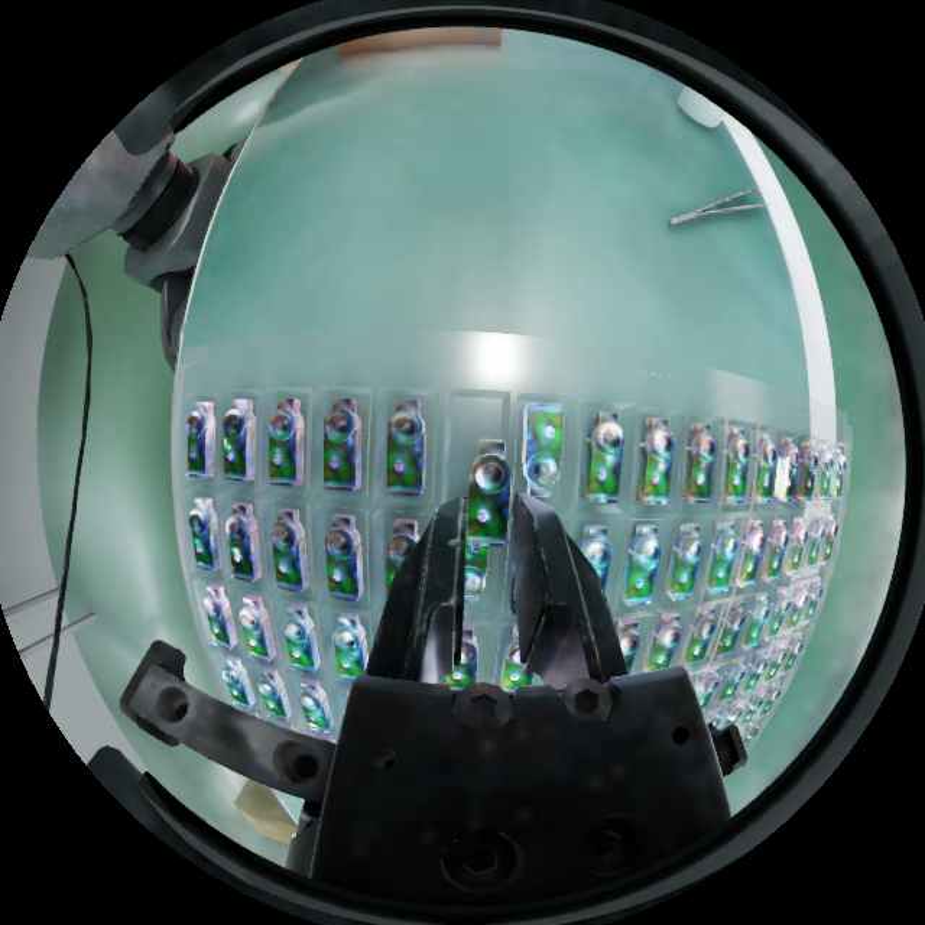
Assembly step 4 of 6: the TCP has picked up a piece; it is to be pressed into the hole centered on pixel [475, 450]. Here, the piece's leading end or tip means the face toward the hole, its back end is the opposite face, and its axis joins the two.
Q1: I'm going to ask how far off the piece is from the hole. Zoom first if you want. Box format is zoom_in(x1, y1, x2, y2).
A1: zoom_in(240, 280, 590, 630)
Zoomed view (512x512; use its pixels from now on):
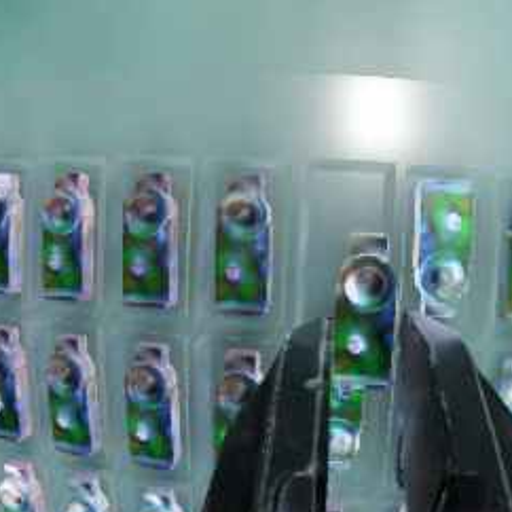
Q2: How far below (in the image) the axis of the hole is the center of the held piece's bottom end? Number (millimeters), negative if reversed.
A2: 12.8
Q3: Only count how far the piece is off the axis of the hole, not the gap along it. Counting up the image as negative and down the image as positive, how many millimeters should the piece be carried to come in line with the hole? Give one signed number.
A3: -12.8 mm
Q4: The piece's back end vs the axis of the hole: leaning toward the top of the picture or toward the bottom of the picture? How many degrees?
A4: 5° down
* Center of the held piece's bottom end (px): (364, 306)
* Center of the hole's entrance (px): (345, 248)
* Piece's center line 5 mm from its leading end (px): (365, 311)
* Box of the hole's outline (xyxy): [294, 157, 396, 338]
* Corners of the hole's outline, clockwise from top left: (302, 157), (396, 162), (386, 338), (294, 333)
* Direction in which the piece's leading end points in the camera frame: [0.02, -0.15, 0.99]
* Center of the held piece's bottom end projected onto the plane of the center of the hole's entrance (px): (362, 303)
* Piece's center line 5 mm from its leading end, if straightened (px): (366, 310)
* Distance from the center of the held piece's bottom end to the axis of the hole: 13.4 mm
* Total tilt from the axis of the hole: 5°
